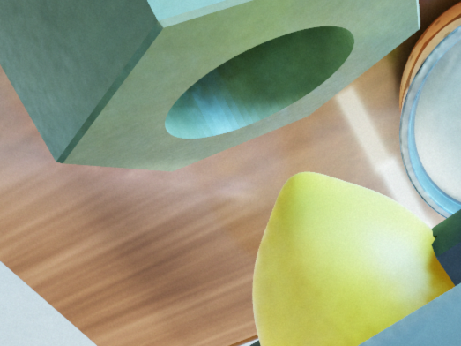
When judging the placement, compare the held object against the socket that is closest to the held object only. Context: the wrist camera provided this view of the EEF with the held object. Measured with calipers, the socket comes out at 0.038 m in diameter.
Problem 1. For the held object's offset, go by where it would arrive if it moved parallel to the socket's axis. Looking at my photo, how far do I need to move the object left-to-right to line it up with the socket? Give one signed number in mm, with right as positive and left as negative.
+2.0 mm
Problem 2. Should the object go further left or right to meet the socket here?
right
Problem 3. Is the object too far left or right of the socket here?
left
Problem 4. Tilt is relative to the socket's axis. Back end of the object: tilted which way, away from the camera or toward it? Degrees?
Toward the camera, 2°
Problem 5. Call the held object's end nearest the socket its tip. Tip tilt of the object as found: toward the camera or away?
As found, the tip is tilted 2° away from the camera.
